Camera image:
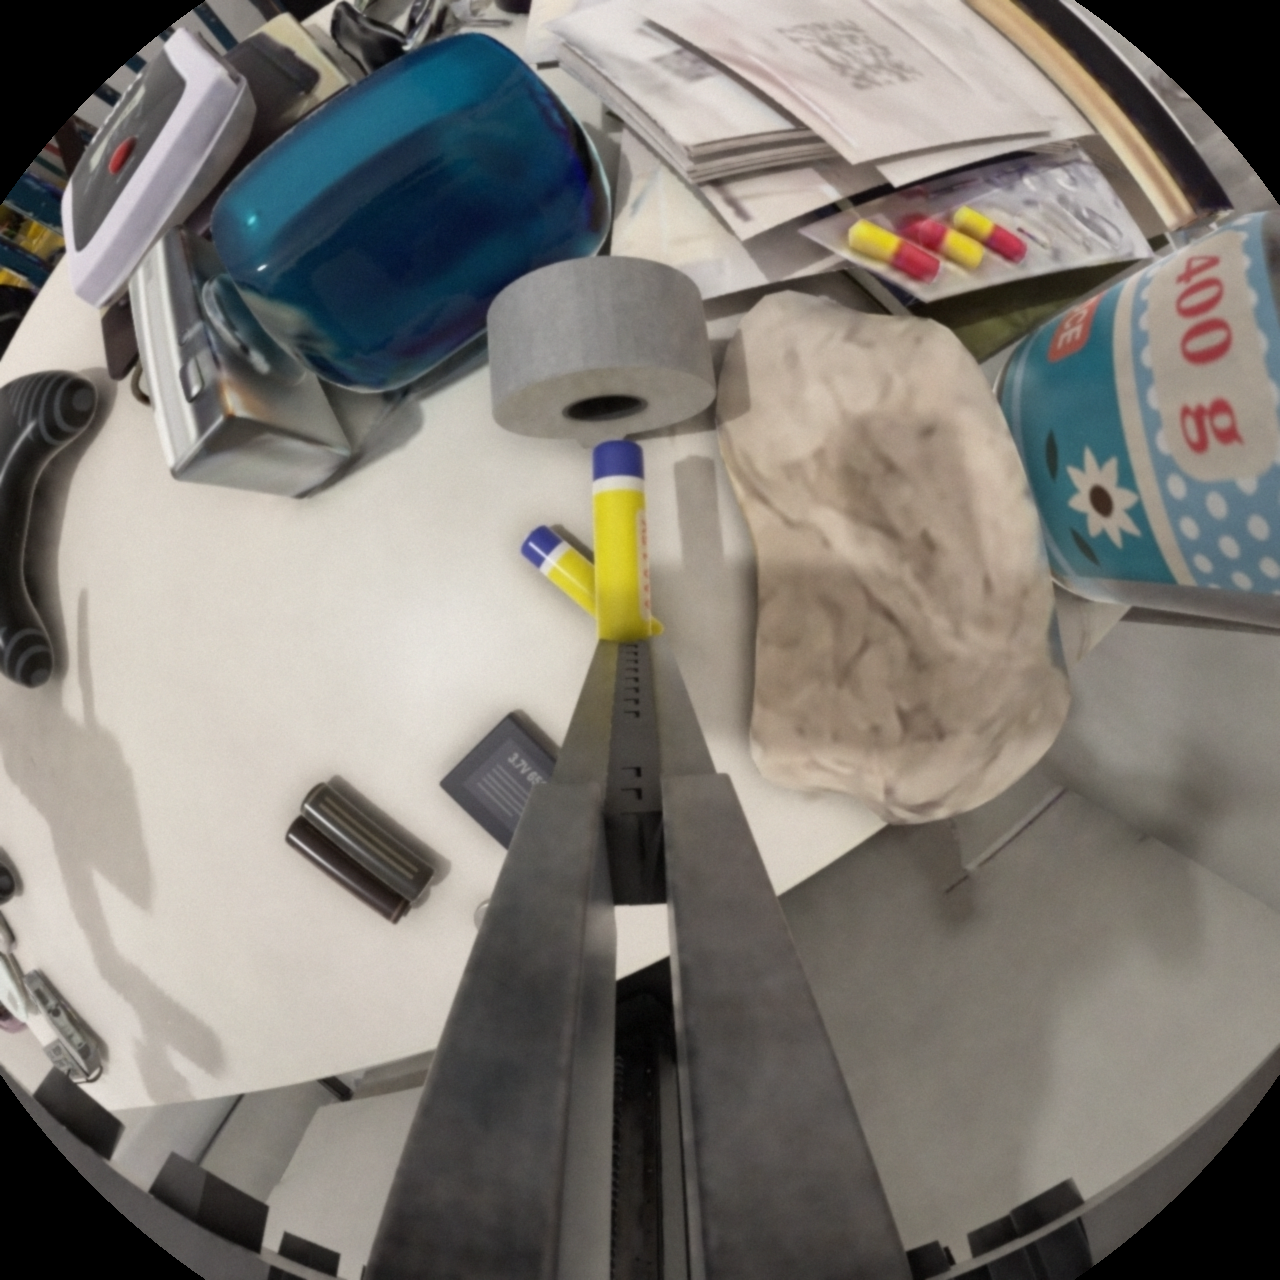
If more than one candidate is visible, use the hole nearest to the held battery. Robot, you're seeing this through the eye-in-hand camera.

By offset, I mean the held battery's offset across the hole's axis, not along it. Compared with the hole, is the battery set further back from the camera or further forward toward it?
Further forward

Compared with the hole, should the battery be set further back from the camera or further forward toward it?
Further back

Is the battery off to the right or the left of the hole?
It's off to the right.

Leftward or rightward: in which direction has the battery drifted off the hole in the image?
Rightward

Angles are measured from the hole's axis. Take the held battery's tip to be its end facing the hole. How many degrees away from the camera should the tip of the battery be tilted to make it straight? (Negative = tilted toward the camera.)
-7°

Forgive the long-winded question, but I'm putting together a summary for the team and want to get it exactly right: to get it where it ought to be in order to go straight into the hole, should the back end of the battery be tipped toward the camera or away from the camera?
Away

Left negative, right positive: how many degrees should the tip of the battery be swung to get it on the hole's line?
-4°

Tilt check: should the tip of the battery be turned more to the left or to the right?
left
